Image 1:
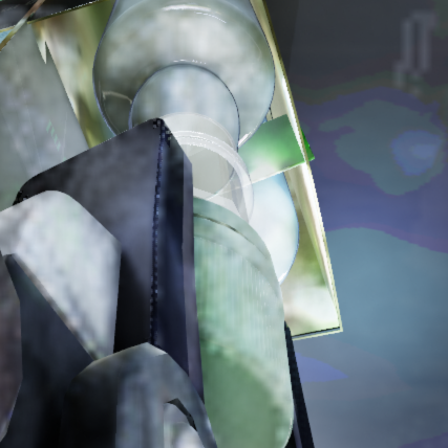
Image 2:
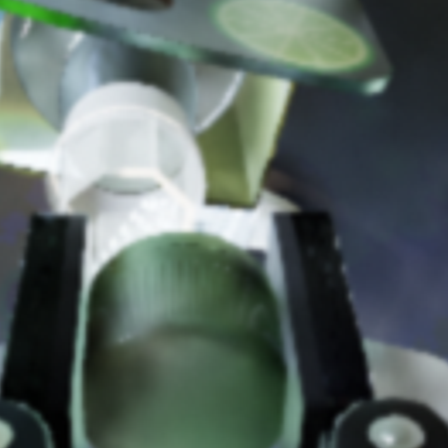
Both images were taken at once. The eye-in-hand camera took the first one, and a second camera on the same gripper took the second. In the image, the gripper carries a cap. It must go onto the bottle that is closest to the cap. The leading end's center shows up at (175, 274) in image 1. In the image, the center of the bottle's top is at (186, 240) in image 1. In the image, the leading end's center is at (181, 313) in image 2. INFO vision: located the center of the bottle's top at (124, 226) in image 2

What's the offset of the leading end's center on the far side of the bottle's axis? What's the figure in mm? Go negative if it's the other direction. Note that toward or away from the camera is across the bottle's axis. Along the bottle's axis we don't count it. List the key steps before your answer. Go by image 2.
Image 2: leading end at (181, 313), bottle at (124, 226)
Image 1: leading end at (175, 274), bottle at (186, 240)
Let g be the gap along the axis, d the offset away from image 2's camera, and s the offset to the right in image 2
s ≈ 7.7 mm
In image 2 it looks 11.1 mm out along the axis: 0.55 g + 0.83 d - 0.04 s = 11.1
In image 1 it looks 4.2 mm out along the axis: 0.61 g - 0.37 d - 0.7 s = 4.2
Solving: g = 17.2 mm, d = 2.4 mm
Answer: +2.4
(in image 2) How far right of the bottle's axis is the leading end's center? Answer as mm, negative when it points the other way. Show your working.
Leading end at (181, 313), bottle at (124, 226)
Gap along the axis ≈ 17.0 mm
Pushed straight on, it lands at (178, 239)
Its miss has a component of 54.0 px right
Scale that way ≈ 7.04 px/mm
Offset = 54.0 / 7.04 = 7.7 mm
Answer: +7.7
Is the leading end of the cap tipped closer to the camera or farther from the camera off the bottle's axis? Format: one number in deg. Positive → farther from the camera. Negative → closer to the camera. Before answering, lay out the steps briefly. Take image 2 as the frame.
If it were straight, the cap would be seen about 38° from end-on
It's seen about 34° from end-on
Its tail end leans 38 - 34 = 4° closer to the camera, so its leading end points farther from the camera
Answer: +4
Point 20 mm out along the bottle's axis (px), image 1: (188, 339)
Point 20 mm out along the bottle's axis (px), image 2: (120, 313)
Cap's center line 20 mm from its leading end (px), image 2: (184, 411)
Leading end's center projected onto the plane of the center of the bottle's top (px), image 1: (175, 198)
